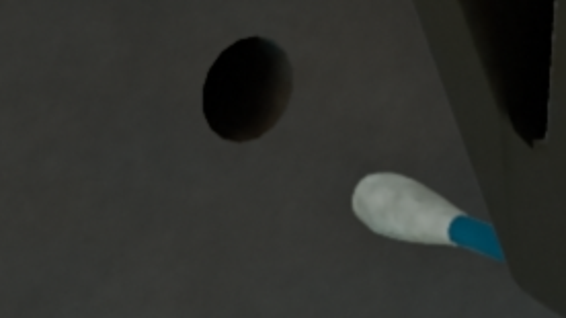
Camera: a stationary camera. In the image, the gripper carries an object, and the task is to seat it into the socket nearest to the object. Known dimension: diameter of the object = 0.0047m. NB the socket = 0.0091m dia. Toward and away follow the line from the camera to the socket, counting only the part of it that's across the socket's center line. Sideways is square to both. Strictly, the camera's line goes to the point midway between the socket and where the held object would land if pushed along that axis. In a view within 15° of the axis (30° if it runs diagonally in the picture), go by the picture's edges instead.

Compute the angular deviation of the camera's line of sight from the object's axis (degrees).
31.3
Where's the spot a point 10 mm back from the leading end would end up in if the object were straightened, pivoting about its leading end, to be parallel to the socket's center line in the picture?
[444, 233]
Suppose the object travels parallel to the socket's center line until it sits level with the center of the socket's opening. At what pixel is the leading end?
[172, 103]
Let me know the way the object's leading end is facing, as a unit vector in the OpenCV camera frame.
[-0.50, -0.15, 0.85]
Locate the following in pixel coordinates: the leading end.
[366, 195]
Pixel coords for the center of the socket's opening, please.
[247, 89]
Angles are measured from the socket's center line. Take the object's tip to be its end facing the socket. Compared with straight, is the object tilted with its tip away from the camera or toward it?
It's tilted with its tip away from the camera.
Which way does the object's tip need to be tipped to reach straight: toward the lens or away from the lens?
Toward the lens, by 9.8°.
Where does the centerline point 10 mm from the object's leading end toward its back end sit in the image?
[430, 219]
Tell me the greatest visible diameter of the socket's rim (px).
112
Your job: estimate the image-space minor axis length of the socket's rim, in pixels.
86
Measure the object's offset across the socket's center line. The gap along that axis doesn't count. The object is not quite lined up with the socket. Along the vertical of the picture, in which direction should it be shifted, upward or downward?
Upward
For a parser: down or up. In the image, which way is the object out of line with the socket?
down
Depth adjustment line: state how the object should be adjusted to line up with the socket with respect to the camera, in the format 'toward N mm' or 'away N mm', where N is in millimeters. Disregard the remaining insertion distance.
away 6.5 mm
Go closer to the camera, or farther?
Farther.
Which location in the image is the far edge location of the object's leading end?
[386, 205]
